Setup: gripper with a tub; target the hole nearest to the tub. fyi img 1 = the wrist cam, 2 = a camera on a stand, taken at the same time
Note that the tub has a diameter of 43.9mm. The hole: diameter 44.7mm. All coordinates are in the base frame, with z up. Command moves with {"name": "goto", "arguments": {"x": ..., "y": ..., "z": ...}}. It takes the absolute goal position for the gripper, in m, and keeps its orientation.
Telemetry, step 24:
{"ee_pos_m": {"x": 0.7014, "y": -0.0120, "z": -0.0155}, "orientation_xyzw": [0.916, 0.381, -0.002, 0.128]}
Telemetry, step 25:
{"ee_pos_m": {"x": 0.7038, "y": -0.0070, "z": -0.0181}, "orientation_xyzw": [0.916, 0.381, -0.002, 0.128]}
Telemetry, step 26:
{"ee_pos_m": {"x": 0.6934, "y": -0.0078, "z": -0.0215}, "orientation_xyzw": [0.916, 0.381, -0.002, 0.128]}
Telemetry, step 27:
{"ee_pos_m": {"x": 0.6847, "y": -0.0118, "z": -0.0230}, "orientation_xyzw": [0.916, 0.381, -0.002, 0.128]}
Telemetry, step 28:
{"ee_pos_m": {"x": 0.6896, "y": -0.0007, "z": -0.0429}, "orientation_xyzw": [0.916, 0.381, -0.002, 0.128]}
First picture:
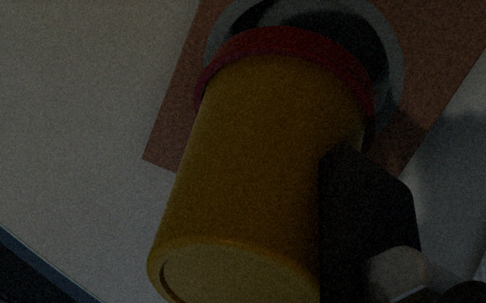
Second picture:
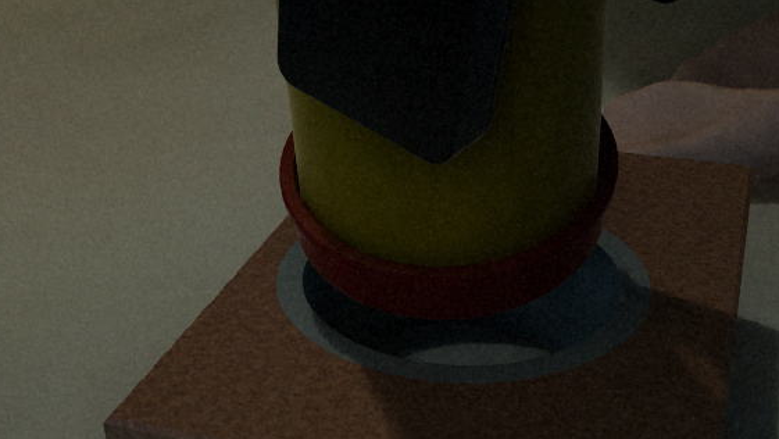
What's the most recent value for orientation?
[0.916, 0.381, -0.002, 0.128]
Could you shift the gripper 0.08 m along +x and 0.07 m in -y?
{"name": "goto", "arguments": {"x": 0.7696, "y": -0.0707, "z": -0.0429}}
